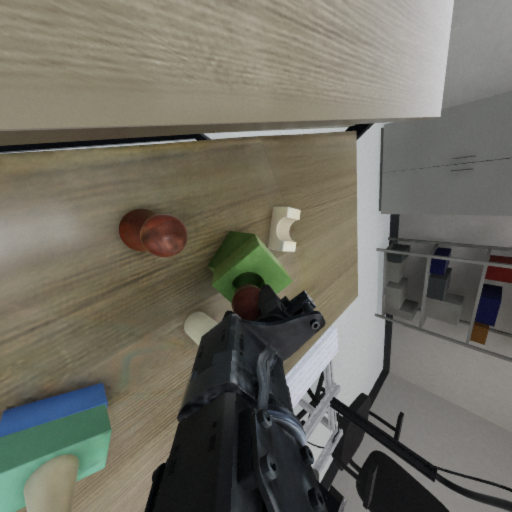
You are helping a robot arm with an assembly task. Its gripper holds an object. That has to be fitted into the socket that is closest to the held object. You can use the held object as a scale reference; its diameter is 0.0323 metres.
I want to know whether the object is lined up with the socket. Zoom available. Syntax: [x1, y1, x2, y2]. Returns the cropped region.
[210, 250, 310, 350]
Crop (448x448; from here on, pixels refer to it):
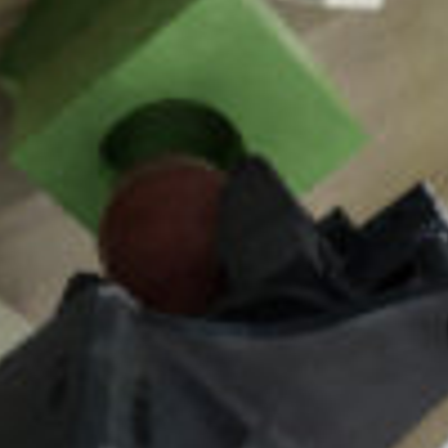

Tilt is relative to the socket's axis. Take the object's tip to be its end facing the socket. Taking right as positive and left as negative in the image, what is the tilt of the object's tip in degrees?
-7°

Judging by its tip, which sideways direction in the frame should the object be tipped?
Right

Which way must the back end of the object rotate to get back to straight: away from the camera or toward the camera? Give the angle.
Toward the camera, 14°

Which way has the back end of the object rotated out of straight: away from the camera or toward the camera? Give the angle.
Away from the camera, 14°
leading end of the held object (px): (164, 198)
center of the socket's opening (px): (172, 167)
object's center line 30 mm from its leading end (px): (199, 307)
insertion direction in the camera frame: [-0.11, -0.34, 0.93]
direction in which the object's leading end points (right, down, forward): [-0.25, -0.53, 0.81]
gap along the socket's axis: 7.3 mm
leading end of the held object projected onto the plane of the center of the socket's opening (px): (161, 181)
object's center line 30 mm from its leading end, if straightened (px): (176, 282)
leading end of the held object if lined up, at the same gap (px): (174, 184)
